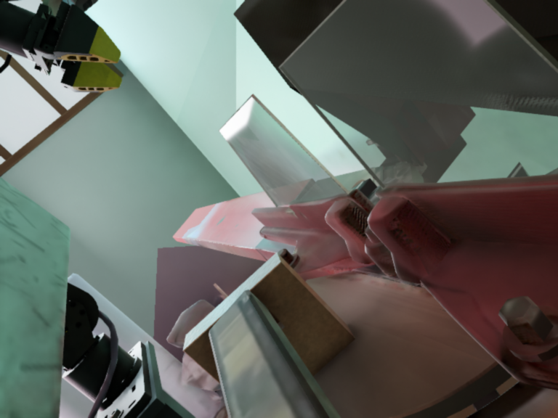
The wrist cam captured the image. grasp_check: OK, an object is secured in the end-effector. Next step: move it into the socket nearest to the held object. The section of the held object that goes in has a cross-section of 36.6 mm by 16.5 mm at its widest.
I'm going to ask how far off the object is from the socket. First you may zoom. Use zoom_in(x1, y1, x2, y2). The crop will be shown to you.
zoom_in(100, 188, 330, 418)
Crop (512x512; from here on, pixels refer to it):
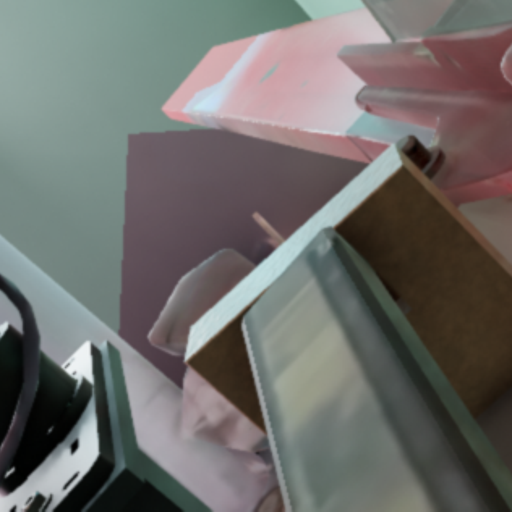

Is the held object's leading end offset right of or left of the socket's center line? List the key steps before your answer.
Leading end at [303, 291], socket at [333, 331]
Gap along the axis ≈ 4.5 mm
Pushed straight in, it lands at [302, 283]
Its miss has a component of 26.9 px left
Scale that way ≈ 3.6 px/mm
Offset = 26.9 / 3.6 = 7.5 mm
Final answer: left

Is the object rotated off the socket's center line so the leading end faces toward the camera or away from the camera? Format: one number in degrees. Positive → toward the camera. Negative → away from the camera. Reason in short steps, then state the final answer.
Leading end at [303, 291]
50 mm back along its center line: [353, 365]
If it were straight, that would be at [308, 392]
The difference has a component of 18.3 px toward the camera
At about 4.1 px/mm, that's 18.3 / 4.1 = 4.5 mm
Its tail end leans asin(4.5 / 50) = 5° that way, so its leading end points away from the camera
Final answer: -5

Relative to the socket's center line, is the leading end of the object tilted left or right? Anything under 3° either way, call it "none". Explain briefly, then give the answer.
Leading end at [303, 291]
50 mm back along its center line: [353, 365]
If it were straight, that would be at [308, 392]
The difference has a component of 47.0 px right
At about 4.55 px/mm, that's 47.0 / 4.55 = 10.3 mm
Its tail end leans asin(10.3 / 50) = 12° that way, so its leading end points left
Final answer: left

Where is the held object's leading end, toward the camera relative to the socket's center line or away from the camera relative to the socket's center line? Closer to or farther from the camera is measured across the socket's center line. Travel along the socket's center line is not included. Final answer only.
toward

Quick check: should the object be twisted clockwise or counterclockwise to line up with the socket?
clockwise

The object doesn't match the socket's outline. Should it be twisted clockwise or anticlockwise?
clockwise

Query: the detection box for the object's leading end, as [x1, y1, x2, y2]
[236, 222, 367, 359]

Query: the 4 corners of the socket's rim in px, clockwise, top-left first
[253, 356], [362, 258], [413, 307], [306, 404]

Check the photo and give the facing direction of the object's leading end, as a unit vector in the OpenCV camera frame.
[-0.32, -0.08, 0.94]
